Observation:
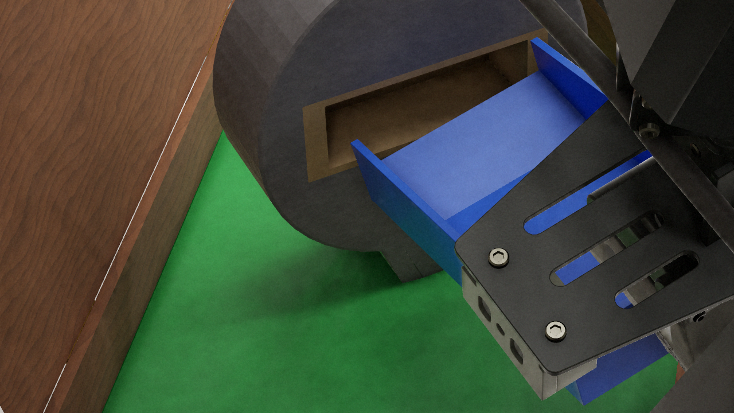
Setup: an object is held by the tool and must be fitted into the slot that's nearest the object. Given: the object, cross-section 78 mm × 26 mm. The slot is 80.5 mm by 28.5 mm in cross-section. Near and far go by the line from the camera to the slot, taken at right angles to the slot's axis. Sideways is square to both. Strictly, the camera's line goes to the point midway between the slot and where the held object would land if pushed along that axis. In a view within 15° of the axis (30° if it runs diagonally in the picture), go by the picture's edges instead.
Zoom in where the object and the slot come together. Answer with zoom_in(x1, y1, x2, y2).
zoom_in(290, 0, 690, 400)
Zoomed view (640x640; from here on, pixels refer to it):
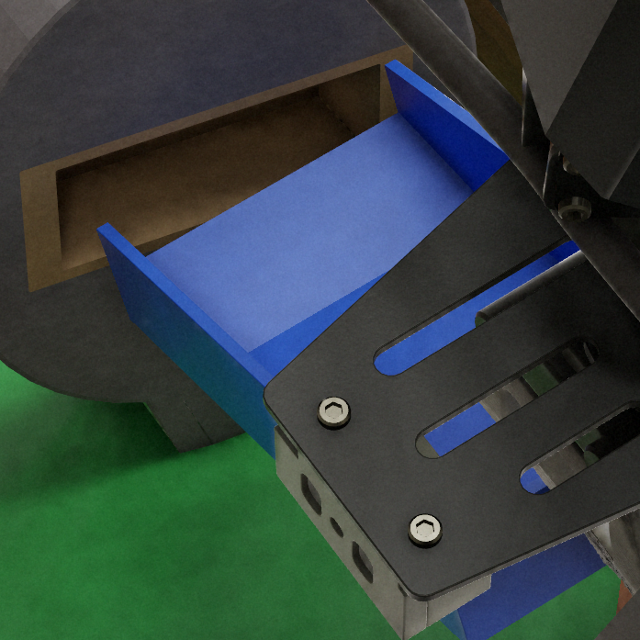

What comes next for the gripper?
Tilt the object's tail end 6° left and 7° away from the camera, pivoting on its leading end. Twist it 11° clockwise, as seen from its tail end. Move the object 3.8 mm left. Then guide it straight in.

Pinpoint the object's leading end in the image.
(262, 188)

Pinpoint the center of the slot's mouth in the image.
(222, 166)

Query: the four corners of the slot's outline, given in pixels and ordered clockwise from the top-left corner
(55, 170), (380, 63), (378, 163), (62, 271)

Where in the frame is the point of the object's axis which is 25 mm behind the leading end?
(319, 236)

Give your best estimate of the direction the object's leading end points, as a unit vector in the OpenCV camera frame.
[-0.45, -0.44, 0.77]

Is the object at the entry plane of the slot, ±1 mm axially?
No

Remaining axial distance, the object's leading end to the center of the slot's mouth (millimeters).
13.8 mm

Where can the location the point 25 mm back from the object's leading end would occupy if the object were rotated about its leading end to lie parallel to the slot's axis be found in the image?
(316, 252)

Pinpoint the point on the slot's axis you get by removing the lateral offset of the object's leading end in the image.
(250, 201)

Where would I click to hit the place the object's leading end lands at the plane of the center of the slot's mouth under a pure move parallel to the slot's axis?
(233, 154)

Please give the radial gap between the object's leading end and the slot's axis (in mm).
3.8
